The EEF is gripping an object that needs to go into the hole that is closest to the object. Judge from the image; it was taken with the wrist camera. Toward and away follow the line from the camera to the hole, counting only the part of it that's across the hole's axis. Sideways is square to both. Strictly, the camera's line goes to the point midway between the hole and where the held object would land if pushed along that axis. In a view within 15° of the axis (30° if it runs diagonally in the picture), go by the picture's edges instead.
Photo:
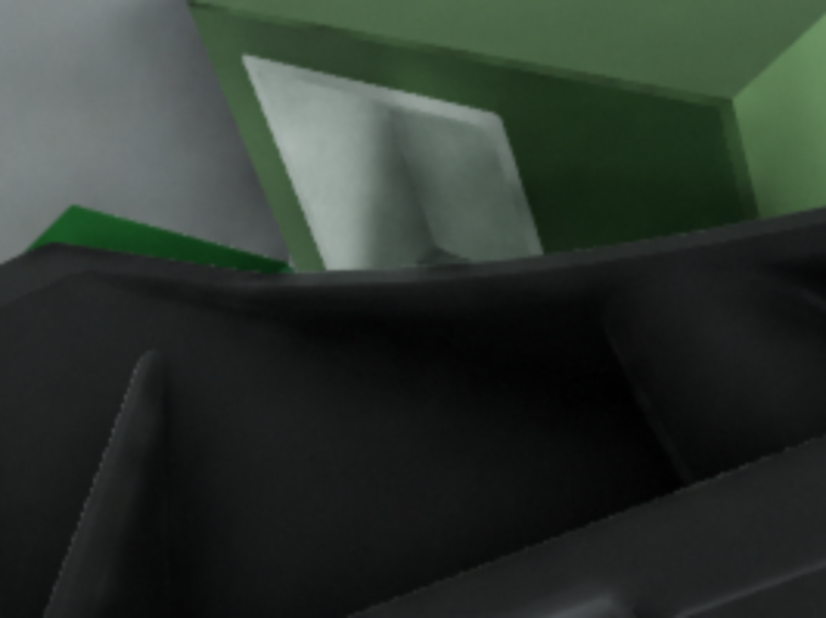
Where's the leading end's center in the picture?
(250, 354)
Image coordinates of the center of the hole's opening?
(410, 238)
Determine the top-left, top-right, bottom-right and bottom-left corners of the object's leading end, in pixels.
(71, 200), (290, 258), (449, 526), (221, 422)
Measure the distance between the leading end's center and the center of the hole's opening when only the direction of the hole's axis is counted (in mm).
23.3 mm
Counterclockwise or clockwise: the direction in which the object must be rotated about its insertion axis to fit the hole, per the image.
clockwise
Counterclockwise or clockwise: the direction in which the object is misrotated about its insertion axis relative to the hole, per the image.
counterclockwise
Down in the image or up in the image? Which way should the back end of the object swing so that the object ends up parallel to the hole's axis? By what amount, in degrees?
Up, 10 degrees
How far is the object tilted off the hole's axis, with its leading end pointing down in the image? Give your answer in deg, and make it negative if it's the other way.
-10
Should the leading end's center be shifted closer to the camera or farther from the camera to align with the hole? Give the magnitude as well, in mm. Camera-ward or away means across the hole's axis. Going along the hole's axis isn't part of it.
Closer, 3.2 mm
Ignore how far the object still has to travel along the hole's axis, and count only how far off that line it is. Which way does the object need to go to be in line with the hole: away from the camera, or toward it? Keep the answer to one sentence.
It needs to go toward the camera.
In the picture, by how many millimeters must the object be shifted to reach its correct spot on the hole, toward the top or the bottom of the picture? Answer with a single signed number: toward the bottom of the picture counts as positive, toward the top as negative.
+1.5 mm
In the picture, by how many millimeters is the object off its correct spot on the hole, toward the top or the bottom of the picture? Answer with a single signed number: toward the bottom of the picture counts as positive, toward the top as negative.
-1.5 mm
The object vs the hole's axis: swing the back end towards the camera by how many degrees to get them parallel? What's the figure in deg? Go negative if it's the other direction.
-1
